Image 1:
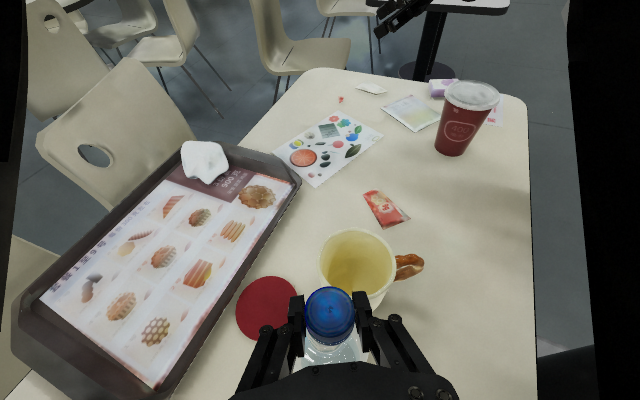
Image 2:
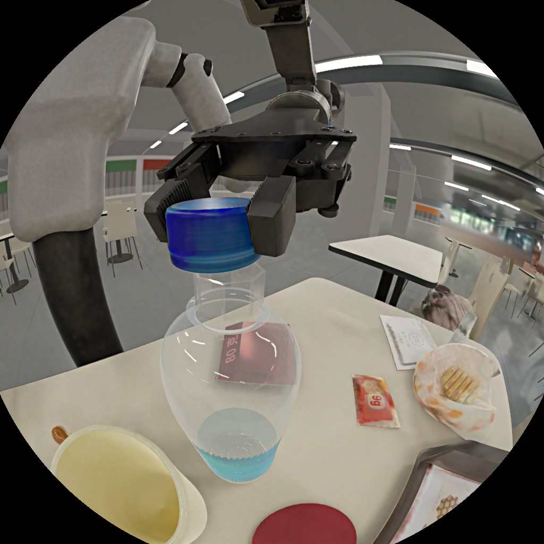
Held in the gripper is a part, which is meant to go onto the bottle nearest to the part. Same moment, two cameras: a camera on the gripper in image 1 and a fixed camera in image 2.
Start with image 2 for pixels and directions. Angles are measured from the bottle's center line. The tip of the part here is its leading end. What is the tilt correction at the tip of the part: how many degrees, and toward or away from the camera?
5° toward the camera

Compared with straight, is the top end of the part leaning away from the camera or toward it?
Toward

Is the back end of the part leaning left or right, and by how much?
Left, 4°

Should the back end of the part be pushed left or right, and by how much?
Right, 4°

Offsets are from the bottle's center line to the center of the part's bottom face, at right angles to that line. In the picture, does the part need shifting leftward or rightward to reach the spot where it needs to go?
It needs shifting rightward.
